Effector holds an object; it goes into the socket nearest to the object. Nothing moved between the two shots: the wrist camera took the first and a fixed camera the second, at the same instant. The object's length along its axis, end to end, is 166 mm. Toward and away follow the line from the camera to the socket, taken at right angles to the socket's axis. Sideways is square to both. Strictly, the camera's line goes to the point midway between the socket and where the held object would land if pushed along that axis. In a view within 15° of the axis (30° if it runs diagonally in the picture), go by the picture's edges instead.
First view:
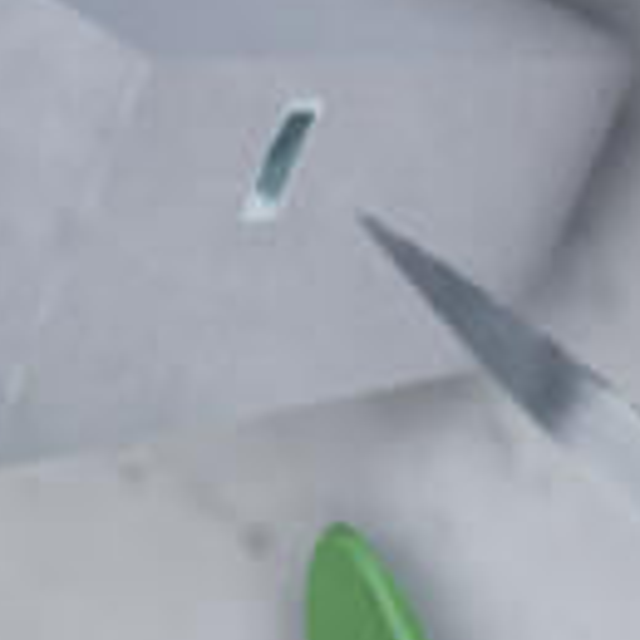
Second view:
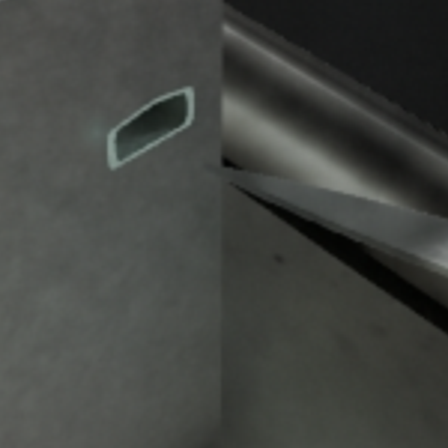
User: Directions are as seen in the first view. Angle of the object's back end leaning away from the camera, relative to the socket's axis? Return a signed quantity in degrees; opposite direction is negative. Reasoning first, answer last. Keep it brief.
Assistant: If it were straight, the object would be seen about 63° from end-on
It's seen about 43° from end-on
Its back end leans 63 - 43 = 20° closer to the camera, so its leading end points farther from the camera
Answer: -20
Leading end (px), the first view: (352, 208)
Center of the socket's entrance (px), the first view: (279, 160)
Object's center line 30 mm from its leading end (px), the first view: (578, 406)
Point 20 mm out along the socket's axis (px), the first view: (474, 286)
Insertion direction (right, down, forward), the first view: [-0.73, -0.44, 0.52]
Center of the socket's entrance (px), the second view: (151, 124)
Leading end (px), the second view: (203, 166)
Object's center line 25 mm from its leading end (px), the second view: (404, 227)
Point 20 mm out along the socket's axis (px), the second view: (299, 233)
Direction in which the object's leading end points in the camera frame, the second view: [-0.67, -0.12, 0.73]
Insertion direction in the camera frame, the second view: [-0.69, -0.44, 0.57]
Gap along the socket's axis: 7.6 mm
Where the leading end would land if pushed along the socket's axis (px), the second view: (150, 127)
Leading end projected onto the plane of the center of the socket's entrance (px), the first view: (281, 162)

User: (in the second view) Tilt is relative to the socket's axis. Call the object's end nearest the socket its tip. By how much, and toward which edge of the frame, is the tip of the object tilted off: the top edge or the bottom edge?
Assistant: 13° toward the bottom edge

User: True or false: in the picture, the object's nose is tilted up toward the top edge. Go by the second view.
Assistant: False
